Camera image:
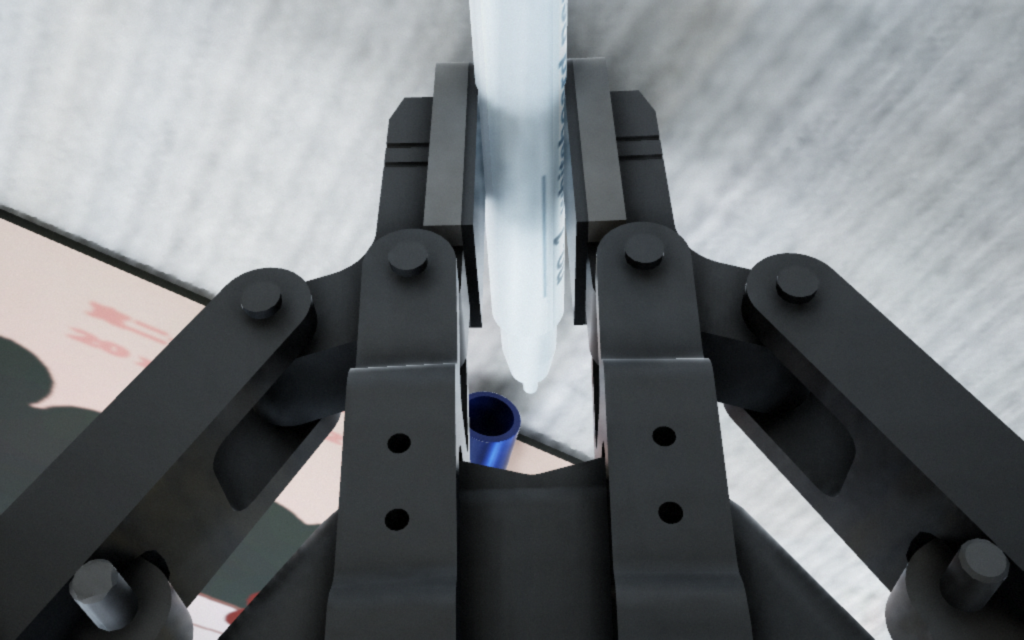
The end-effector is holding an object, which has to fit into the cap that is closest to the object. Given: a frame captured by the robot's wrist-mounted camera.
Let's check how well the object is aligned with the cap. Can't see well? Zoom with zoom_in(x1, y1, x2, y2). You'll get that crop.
zoom_in(370, 300, 670, 600)
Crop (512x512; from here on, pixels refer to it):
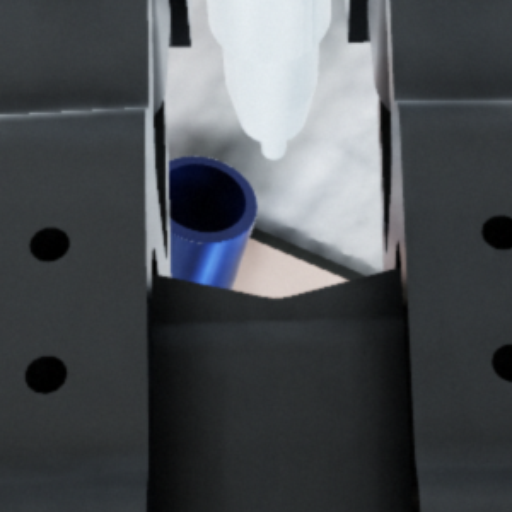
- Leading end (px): (273, 150)
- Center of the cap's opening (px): (202, 197)
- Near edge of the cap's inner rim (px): (192, 230)
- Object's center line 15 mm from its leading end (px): (271, 76)
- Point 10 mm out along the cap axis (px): (216, 146)
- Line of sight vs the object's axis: 35°
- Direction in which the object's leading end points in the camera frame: [0.03, 0.62, 0.79]
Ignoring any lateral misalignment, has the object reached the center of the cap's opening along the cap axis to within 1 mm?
No
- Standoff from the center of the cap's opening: 14.5 mm
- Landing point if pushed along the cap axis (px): (250, 225)
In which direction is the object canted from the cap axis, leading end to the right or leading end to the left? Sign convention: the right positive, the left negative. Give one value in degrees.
11
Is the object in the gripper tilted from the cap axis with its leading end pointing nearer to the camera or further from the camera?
Further
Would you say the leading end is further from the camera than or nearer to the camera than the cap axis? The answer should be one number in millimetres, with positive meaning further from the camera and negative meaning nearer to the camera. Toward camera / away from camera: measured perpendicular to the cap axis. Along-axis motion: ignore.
-2.2
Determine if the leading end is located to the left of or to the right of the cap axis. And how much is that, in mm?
Right, 7.0 mm
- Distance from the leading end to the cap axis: 7.3 mm
